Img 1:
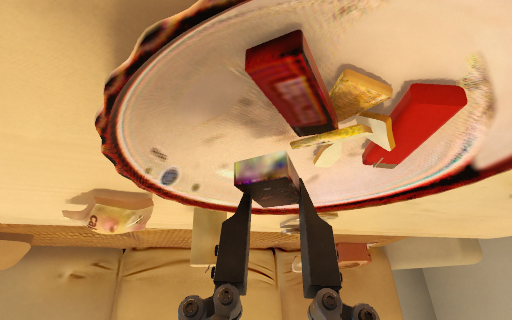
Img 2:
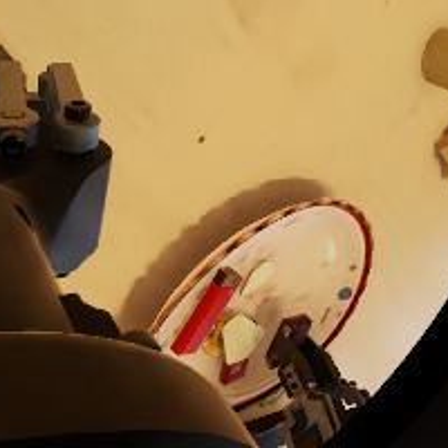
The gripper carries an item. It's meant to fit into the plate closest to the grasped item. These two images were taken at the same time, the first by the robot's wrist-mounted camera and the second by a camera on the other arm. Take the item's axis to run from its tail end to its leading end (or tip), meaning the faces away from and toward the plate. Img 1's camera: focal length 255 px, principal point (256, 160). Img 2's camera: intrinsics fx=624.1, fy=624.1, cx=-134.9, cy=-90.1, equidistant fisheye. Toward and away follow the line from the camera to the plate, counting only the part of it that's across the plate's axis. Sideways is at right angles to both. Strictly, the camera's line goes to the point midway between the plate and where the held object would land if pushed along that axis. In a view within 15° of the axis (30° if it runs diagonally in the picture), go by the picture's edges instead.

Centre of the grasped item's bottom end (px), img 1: (270, 173)
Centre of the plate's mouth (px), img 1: (321, 168)
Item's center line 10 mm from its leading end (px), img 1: (272, 190)
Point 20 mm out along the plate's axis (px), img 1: (326, 201)
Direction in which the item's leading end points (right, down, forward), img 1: [-0.04, -0.90, 0.44]
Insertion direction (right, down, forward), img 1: [-0.04, -0.90, 0.43]
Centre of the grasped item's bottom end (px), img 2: (285, 336)
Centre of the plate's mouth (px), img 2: (264, 325)
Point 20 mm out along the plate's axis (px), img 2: (276, 339)
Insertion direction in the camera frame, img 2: [-0.02, -0.08, 1.00]
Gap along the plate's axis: 4.9 mm
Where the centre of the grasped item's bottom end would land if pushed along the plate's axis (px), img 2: (282, 333)
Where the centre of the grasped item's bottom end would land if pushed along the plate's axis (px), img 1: (270, 165)

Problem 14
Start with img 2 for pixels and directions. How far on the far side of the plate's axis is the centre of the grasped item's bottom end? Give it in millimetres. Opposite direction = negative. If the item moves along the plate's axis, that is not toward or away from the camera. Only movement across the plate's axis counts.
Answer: 30.8

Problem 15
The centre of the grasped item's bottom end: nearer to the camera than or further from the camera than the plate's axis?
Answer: Further

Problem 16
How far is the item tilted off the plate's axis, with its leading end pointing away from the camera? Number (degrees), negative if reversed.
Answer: 0
